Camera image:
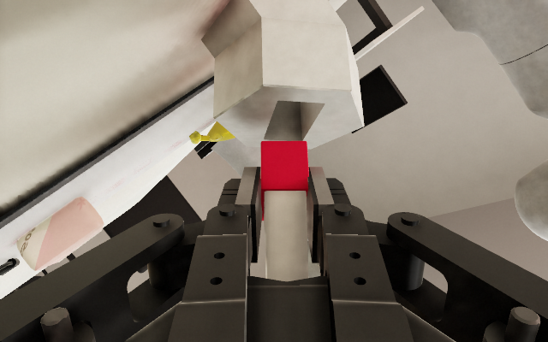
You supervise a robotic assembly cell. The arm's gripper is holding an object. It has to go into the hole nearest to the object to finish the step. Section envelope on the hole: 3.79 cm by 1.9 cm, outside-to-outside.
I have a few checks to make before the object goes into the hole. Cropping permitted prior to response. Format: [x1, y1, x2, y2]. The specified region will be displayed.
[130, 10, 450, 330]
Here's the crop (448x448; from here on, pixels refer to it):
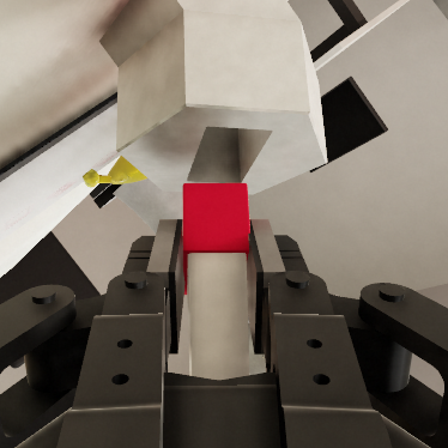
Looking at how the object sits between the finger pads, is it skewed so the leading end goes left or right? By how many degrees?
1° left
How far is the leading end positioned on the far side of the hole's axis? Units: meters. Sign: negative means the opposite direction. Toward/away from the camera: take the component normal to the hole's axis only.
0.0039
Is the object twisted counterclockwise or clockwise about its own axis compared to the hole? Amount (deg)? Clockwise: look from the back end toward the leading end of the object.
8° counterclockwise
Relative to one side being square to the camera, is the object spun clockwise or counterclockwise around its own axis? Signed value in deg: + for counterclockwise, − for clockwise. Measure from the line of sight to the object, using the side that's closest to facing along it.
-3
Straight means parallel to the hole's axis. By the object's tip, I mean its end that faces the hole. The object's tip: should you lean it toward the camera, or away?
toward
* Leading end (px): (212, 212)
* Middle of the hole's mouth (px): (225, 158)
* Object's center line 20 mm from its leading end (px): (213, 273)
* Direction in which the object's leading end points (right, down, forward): [-0.02, -0.90, 0.43]
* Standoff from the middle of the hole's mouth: 0.0161 m
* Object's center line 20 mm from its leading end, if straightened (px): (214, 275)
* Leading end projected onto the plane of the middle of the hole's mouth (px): (210, 164)
